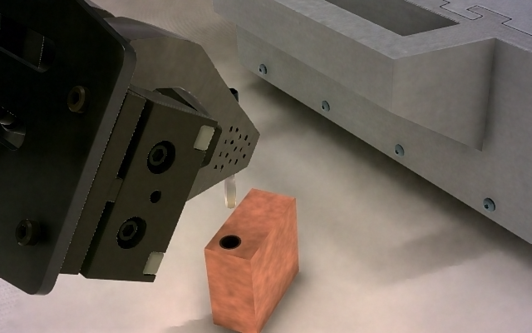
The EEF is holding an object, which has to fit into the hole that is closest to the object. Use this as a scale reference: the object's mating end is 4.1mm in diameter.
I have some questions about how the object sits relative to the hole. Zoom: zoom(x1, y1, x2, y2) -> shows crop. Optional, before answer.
zoom(200, 170, 300, 270)
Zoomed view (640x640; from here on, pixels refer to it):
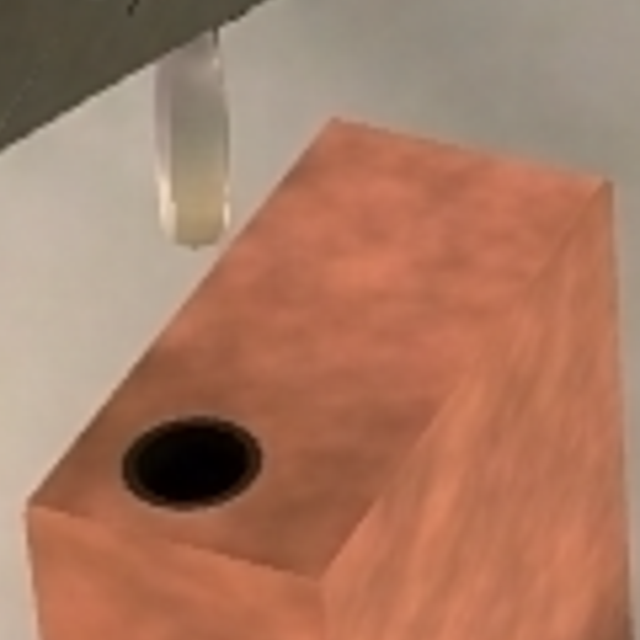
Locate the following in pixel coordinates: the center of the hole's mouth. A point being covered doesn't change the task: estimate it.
(192, 463)
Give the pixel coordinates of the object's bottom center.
(195, 238)
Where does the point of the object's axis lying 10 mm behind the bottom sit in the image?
(192, 78)
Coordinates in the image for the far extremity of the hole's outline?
(188, 426)
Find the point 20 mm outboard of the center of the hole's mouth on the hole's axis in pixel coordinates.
(160, 159)
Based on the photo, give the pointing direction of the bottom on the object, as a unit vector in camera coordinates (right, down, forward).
[0.00, 0.86, 0.52]
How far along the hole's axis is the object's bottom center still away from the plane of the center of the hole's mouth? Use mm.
9.8 mm
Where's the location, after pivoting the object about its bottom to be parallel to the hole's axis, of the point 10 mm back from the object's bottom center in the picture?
(180, 84)
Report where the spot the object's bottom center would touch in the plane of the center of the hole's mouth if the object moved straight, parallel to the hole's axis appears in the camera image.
(210, 383)
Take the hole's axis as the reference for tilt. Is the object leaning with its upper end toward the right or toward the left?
Its upper end is leaning toward the right.
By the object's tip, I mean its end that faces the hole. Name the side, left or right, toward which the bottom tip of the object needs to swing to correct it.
right
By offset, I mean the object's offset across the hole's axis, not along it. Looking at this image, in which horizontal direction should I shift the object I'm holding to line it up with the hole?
To the left.
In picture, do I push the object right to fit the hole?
No
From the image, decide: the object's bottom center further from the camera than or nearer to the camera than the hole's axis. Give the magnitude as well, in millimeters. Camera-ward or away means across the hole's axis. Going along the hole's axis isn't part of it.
further, 6.6 mm
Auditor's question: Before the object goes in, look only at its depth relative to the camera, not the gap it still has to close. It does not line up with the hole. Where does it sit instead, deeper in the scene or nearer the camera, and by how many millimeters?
Deeper in the scene, 6.6 mm
